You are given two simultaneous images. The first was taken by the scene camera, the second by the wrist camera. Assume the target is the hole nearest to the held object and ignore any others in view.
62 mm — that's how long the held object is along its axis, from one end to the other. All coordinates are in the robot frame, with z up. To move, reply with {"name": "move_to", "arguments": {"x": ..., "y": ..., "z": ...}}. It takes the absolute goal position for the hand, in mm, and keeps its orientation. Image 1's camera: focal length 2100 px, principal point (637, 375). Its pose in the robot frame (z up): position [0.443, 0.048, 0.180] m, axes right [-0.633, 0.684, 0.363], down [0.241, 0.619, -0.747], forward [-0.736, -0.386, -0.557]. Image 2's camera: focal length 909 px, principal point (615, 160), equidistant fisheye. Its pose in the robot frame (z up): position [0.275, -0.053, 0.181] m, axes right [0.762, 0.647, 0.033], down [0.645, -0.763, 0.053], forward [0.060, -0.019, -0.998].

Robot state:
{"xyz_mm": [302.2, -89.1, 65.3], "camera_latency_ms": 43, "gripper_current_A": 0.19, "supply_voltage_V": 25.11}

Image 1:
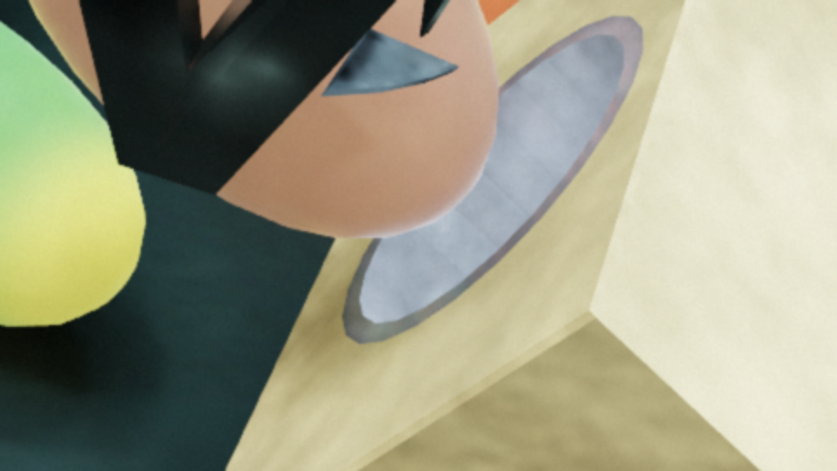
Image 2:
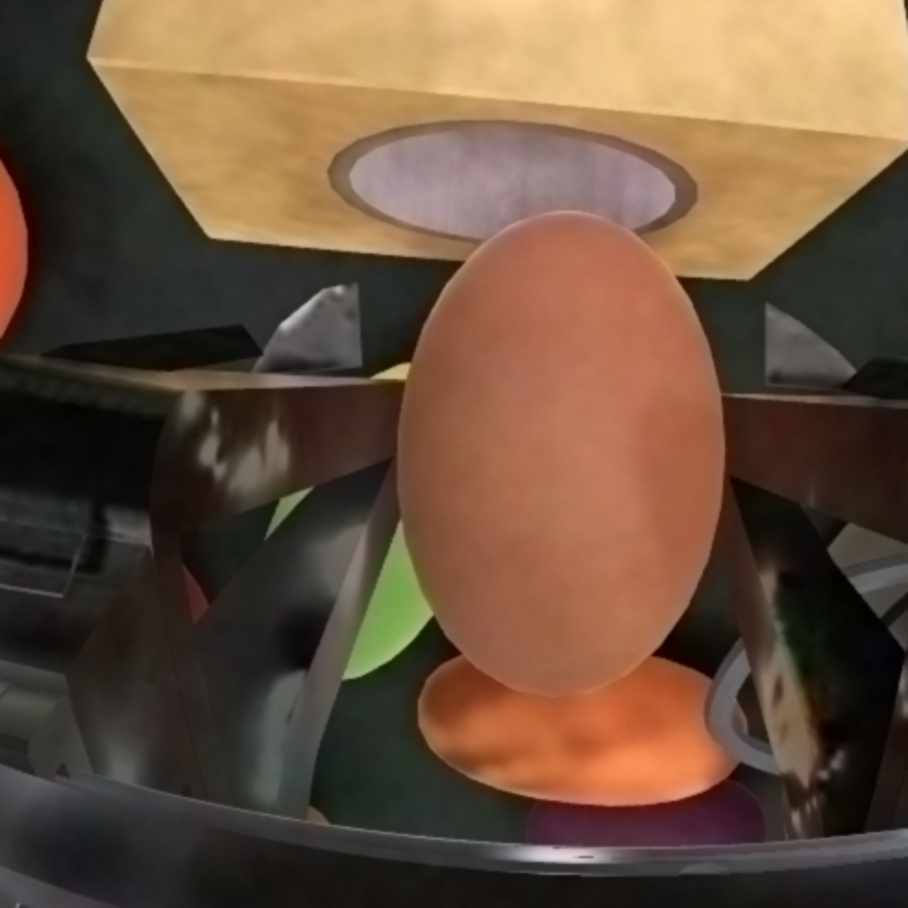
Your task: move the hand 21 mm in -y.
{"name": "move_to", "arguments": {"x": 302.2, "y": -110.1, "z": 65.3}}

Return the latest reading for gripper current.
0.19 A

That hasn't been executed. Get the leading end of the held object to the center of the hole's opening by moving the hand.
{"name": "move_to", "arguments": {"x": 294.2, "y": -91.9, "z": 64.7}}
